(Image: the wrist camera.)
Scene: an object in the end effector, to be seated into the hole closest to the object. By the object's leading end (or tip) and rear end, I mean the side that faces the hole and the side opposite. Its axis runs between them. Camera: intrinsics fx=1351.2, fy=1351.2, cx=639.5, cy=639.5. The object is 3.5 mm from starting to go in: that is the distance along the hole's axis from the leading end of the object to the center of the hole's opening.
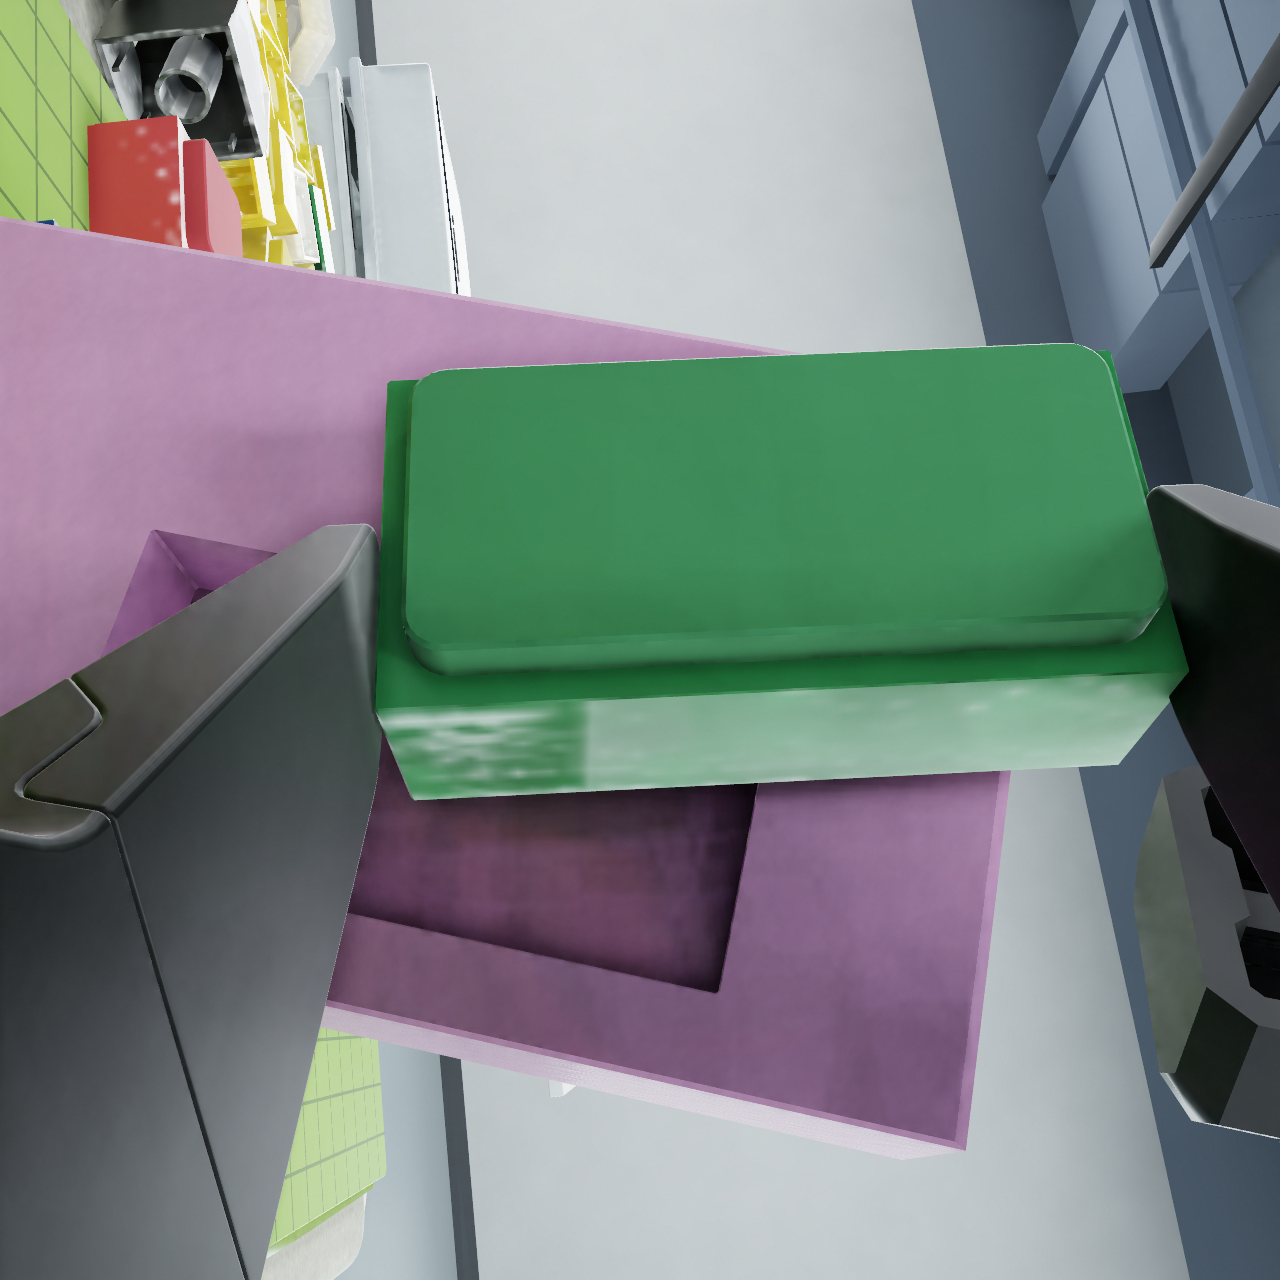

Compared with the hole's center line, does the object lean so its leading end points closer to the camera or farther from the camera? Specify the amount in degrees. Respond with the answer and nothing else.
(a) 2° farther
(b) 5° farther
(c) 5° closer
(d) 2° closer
c

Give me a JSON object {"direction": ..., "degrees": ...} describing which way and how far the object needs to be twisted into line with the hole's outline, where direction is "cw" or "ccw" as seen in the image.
{"direction": "cw", "degrees": 15}

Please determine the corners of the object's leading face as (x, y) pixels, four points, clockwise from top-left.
[418, 501], [1051, 473], [1120, 765], [411, 801]

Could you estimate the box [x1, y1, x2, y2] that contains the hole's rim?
[27, 528, 784, 994]

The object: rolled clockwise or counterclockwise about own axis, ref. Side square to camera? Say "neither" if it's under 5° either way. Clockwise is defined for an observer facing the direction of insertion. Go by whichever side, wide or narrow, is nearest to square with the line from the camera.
Counterclockwise

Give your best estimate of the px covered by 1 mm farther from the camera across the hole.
10.0

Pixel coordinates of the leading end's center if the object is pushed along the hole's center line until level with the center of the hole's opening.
[749, 640]

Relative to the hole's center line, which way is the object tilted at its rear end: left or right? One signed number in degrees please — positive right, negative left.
2

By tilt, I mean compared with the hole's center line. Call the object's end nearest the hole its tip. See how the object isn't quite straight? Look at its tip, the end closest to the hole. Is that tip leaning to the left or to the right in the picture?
Left

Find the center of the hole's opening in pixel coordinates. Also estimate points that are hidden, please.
[414, 744]

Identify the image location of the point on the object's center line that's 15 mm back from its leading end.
[764, 543]

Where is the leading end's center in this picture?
[751, 626]

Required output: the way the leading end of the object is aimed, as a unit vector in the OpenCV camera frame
[0.00, 0.47, 0.89]

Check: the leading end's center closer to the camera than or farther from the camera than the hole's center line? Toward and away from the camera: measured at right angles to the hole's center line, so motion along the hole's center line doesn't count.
Farther
